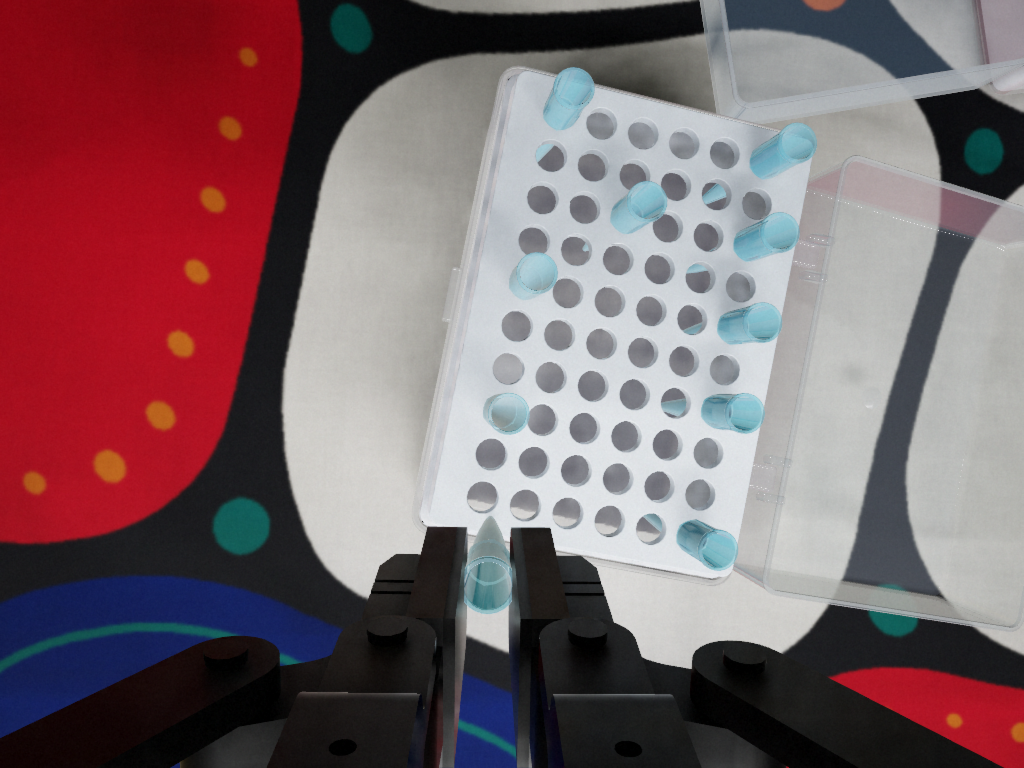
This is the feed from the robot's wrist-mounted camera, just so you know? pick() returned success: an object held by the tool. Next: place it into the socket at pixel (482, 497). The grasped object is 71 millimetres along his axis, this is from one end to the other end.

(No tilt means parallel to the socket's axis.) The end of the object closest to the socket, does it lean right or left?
It leans right.
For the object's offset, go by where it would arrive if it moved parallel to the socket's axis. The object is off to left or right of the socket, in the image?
Right
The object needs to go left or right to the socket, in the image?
Left
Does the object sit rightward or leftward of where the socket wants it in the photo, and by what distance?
Rightward, 1.8 mm
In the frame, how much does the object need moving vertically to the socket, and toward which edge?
5.2 mm, toward the top edge
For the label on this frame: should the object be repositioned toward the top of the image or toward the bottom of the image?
Top
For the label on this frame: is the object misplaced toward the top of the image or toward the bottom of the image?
Bottom
